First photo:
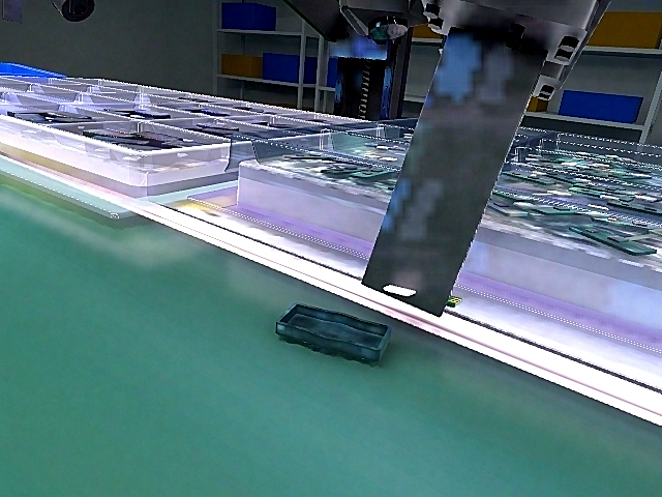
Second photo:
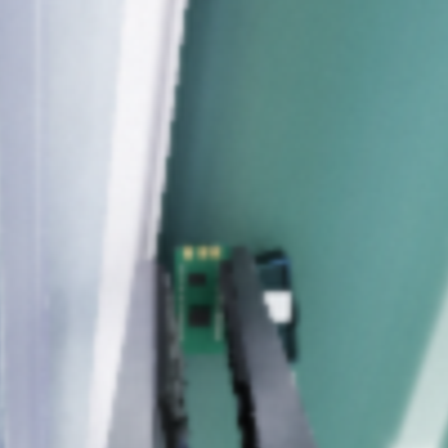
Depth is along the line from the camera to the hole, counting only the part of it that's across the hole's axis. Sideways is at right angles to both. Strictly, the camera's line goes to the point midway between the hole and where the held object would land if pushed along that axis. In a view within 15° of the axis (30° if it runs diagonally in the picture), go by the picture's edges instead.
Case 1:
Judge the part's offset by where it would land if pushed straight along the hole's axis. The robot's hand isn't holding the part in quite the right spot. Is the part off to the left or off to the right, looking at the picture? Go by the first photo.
It's off to the right.
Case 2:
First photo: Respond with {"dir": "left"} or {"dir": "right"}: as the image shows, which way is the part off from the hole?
{"dir": "right"}
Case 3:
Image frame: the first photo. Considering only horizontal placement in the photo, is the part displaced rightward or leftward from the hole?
It's displaced rightward.
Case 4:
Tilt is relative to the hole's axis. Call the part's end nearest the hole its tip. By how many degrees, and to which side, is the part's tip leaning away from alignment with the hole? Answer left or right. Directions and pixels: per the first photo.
3 degrees, left
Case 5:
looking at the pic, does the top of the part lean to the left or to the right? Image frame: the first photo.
right
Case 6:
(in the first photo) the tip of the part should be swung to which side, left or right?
right
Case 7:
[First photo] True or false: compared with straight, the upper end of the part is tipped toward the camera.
False
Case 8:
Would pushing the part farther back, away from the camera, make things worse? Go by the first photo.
Yes
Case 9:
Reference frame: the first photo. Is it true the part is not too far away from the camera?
No
